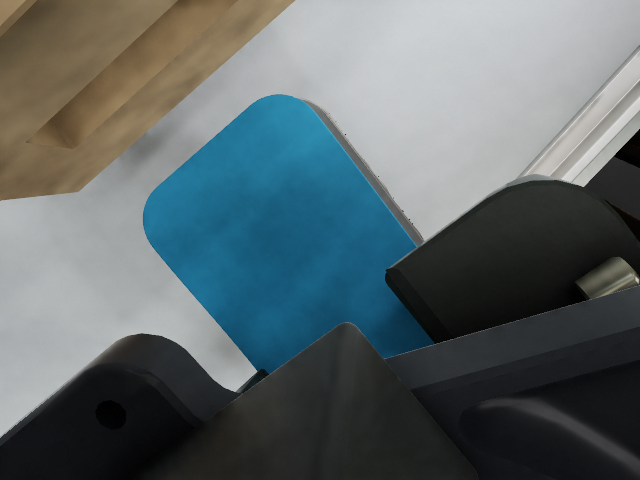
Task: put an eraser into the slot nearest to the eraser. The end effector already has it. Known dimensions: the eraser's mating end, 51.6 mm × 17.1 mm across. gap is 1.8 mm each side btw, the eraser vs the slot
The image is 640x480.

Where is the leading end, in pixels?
(212, 145)

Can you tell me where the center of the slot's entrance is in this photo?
(135, 69)

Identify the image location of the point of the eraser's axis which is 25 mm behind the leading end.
(278, 228)

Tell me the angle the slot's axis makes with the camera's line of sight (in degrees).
68

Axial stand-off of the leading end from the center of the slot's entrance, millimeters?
22 mm

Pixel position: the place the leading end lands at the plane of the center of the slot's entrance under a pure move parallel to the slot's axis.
(154, 71)

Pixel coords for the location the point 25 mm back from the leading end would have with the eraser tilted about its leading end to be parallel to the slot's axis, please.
(277, 228)

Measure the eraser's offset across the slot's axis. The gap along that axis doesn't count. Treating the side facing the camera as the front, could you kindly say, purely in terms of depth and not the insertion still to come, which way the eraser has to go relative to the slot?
Toward the front

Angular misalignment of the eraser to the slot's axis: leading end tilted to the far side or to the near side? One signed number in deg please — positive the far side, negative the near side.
1

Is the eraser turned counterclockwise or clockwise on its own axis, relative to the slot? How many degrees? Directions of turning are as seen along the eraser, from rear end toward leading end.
1° counterclockwise
